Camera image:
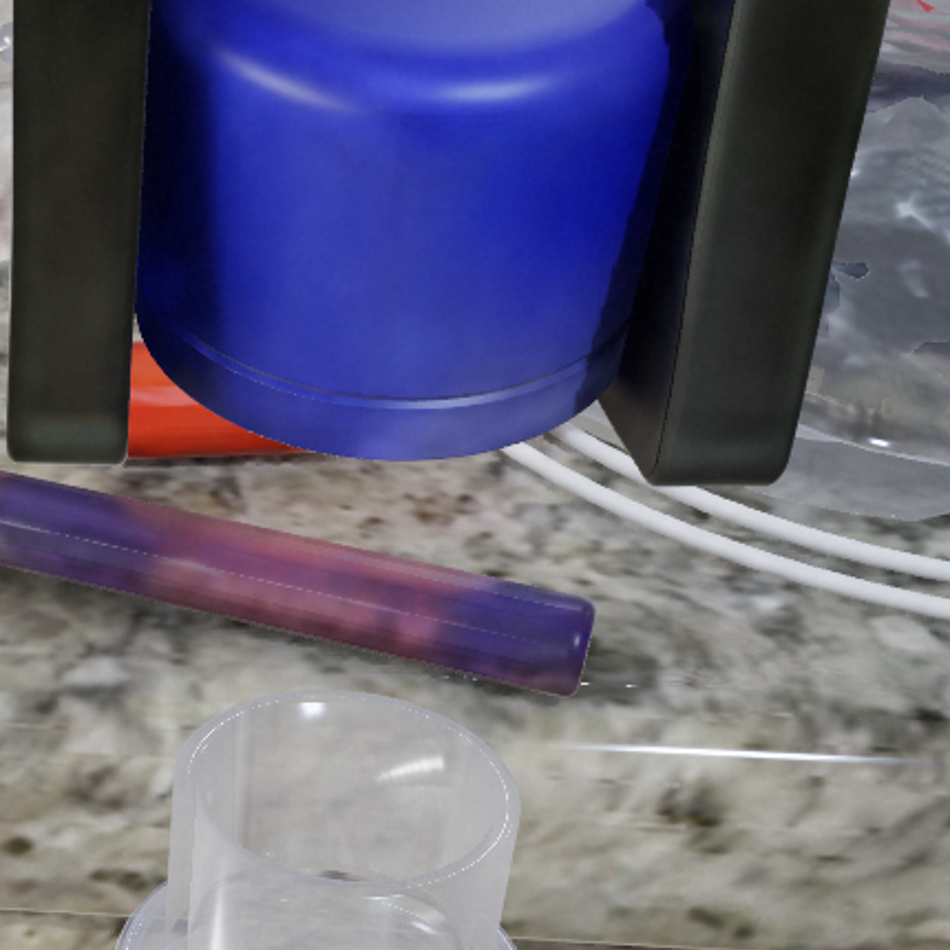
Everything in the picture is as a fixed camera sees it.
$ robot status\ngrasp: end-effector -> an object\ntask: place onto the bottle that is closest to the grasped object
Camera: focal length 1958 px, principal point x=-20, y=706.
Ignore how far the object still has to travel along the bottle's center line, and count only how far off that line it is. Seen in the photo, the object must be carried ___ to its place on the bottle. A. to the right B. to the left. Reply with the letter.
A
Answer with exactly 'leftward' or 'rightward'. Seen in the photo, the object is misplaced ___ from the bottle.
leftward
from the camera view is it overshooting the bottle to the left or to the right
to the left
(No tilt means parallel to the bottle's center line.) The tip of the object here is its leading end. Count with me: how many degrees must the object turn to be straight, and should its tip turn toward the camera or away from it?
12 degrees, toward the camera.
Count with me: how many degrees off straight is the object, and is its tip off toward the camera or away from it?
12 degrees, away from the camera.
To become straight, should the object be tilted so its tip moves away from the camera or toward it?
It should be tilted so its tip moves toward the camera.
